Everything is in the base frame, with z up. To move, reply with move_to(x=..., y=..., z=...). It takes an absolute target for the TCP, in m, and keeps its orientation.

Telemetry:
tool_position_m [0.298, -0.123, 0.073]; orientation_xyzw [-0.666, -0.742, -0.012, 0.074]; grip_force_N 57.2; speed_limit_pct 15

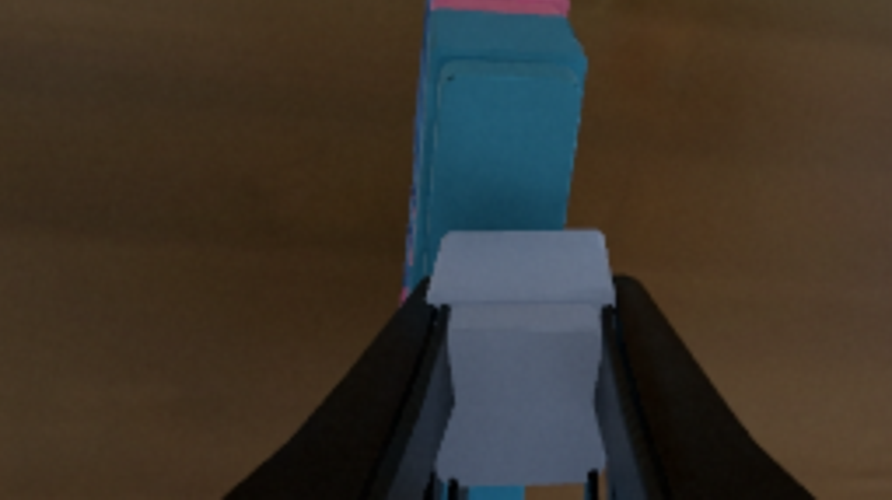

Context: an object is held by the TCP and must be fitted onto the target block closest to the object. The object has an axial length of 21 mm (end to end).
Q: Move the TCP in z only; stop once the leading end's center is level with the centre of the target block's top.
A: move_to(x=0.298, y=-0.123, z=0.068)
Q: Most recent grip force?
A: 57.2 N
